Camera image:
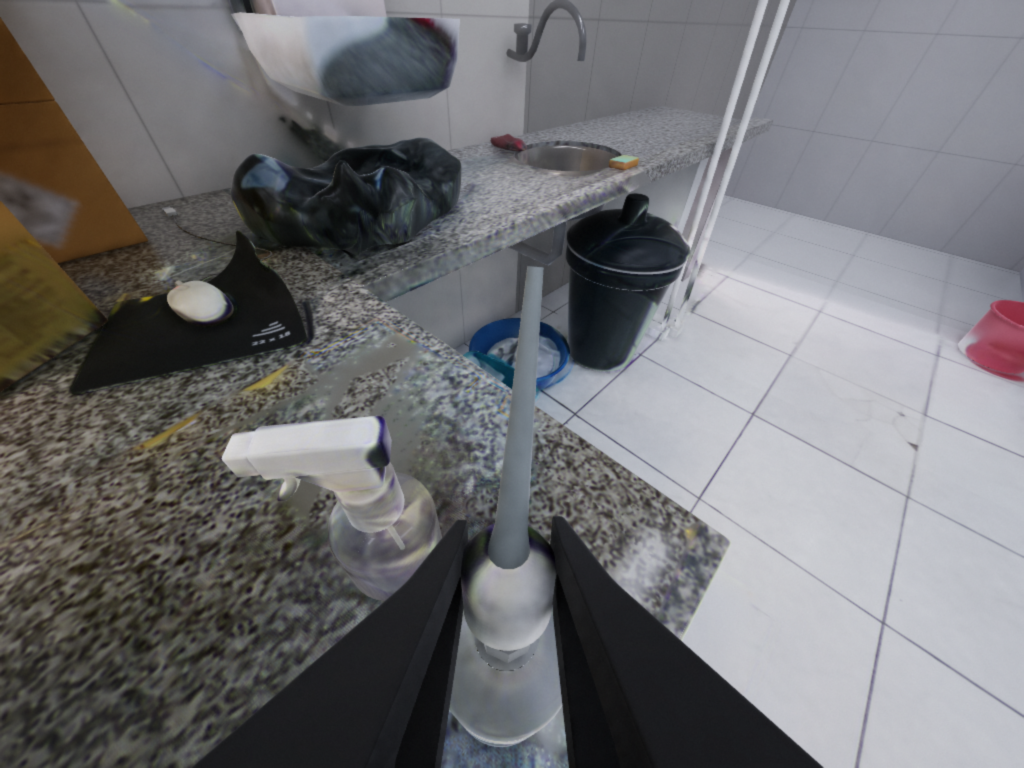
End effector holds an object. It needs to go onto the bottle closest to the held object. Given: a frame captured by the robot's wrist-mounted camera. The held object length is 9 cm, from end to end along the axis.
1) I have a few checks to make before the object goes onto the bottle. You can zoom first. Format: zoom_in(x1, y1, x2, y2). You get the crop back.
zoom_in(320, 418, 670, 768)
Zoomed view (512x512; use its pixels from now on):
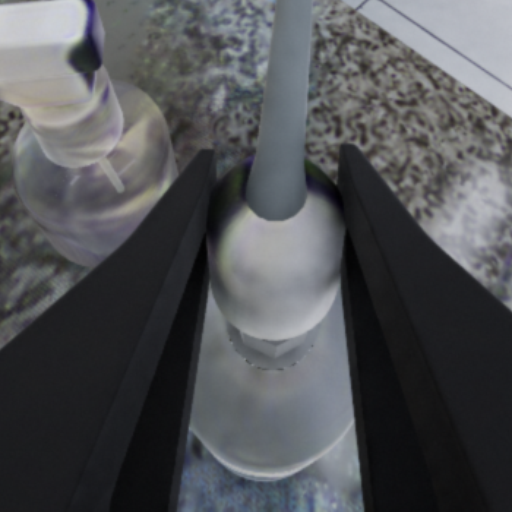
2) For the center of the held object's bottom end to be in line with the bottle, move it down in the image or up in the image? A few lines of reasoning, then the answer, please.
Lower end at (274, 268), bottle at (275, 292)
Gap along the axis ≈ 24.2 mm
Pushed straight on, it lands at (271, 300)
Its miss has a component of 8.3 px down in the image
Scale that way ≈ 5.08 px/mm
Offset = 8.3 / 5.08 = 1.6 mm
Answer: up
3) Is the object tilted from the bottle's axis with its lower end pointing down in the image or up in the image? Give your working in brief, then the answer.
Lower end at (274, 268)
50 mm back along its center line: (279, 77)
If it were straight, that would be at (284, 154)
The difference has a component of 81.6 px up in the image
At about 6.59 px/mm, that's 81.6 / 6.59 = 12.4 mm
Its top leans asin(12.4 / 50) = 14° that way, so its lower end points down in the image
Answer: down
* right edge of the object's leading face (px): (338, 268)
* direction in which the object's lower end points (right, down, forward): [-0.02, 0.86, 0.51]
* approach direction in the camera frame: [-0.04, 0.71, 0.71]
